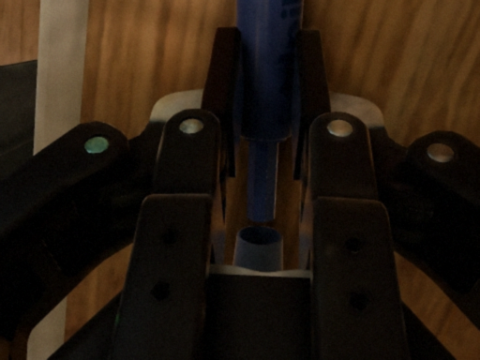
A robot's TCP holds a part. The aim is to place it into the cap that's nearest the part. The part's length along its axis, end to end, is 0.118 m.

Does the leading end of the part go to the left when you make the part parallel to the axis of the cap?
yes

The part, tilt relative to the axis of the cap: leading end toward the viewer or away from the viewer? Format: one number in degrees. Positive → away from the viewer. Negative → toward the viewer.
0

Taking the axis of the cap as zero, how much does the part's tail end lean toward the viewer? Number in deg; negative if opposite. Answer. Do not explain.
0

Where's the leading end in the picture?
(260, 216)

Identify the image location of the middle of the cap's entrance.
(259, 235)

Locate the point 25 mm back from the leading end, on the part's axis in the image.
(264, 138)

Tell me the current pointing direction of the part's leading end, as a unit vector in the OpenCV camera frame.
[-0.02, 0.94, 0.33]

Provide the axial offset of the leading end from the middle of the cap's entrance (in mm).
7.3

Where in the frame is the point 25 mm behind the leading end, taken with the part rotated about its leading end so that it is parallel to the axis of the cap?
(266, 138)
